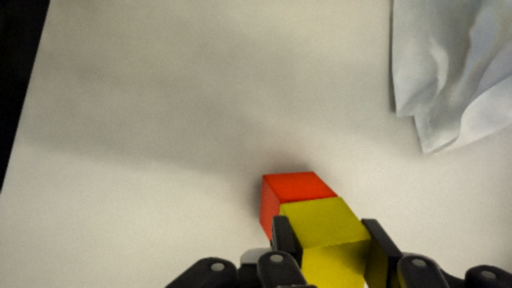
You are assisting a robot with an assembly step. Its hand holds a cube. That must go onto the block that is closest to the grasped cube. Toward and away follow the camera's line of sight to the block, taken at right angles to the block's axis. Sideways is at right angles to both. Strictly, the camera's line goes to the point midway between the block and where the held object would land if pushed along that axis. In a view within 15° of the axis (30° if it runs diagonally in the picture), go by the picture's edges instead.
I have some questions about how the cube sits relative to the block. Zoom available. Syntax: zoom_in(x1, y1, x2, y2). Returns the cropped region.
zoom_in(230, 130, 380, 280)
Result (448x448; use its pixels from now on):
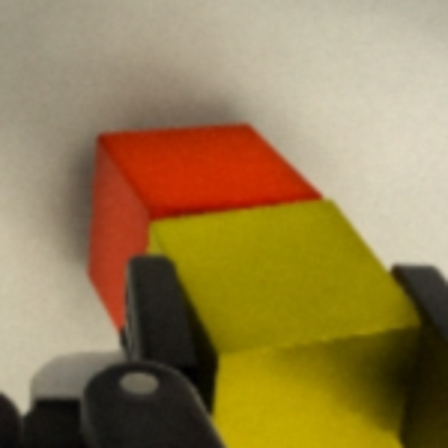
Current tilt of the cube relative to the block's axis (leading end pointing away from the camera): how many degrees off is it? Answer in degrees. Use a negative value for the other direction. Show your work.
Leading end at (233,288)
20 mm back along its center line: (284,377)
If it were straight, that would be at (291,363)
The difference has a component of 6.4 px farther from the camera
At about 5.36 px/mm, that's 6.4 / 5.36 = 1.2 mm
Its tail end leans asin(1.2 / 20) = 3° that way, so its leading end points closer to the camera
Final answer: -3
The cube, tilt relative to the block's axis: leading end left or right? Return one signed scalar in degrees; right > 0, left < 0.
6
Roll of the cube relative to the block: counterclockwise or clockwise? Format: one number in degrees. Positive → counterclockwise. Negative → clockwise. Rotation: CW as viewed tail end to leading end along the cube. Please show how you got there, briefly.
Across its leading end, its midline runs from (143,301) to (320,276)
Matched to the block, that would run from (144,296) to (319,281)
So it's rolled about 4° counterclockwise
Final answer: 4
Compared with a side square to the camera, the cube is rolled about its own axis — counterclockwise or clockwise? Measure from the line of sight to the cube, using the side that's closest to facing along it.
clockwise
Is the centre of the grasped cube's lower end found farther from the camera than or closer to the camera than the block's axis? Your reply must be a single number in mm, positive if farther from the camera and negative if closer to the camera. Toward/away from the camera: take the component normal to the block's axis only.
-2.8
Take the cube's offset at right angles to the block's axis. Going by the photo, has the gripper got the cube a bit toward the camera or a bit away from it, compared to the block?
A bit toward the camera, 2.8 mm.
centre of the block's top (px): (233,286)
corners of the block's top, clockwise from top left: (152,212), (328,195), (306,353), (138,376)
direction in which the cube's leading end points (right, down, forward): [-0.24, -0.43, 0.87]
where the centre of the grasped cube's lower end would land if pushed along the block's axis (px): (224,276)
